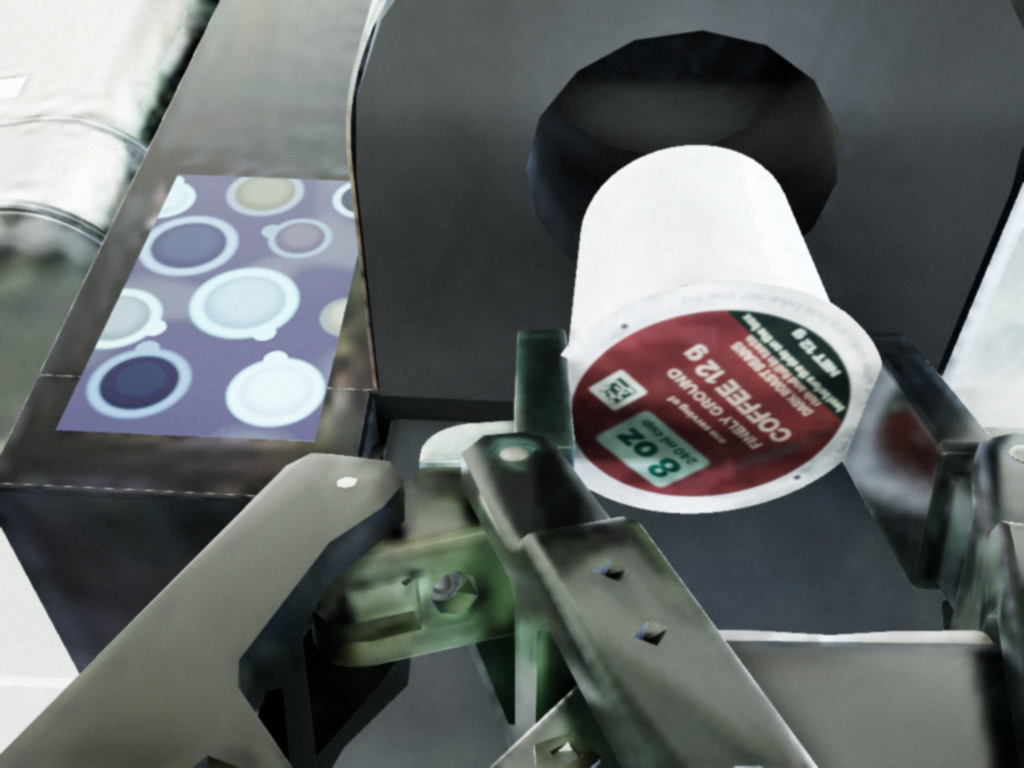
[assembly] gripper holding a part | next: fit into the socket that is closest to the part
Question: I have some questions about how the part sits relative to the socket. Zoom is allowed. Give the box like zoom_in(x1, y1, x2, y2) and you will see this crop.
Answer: zoom_in(450, 0, 1020, 570)
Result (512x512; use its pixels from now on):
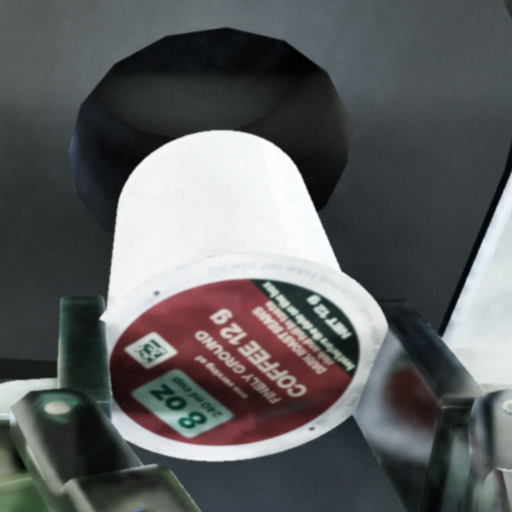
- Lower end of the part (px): [209, 202]
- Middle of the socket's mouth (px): [207, 155]
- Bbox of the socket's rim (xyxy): [69, 28, 348, 260]
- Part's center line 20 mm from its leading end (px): [218, 269]
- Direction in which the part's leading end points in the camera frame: [0.02, -0.72, 0.69]
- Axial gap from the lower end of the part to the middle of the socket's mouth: 9.8 mm
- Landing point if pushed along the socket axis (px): [206, 172]
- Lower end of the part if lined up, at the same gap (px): [210, 184]

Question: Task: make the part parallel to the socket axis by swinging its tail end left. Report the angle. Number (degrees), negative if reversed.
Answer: +1

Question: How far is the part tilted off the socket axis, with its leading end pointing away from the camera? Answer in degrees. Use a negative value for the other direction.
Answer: 0

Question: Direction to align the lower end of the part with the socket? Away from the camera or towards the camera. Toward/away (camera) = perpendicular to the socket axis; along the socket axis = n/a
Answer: Towards

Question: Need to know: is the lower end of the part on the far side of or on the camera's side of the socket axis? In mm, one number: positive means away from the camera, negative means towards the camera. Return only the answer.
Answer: +4.2
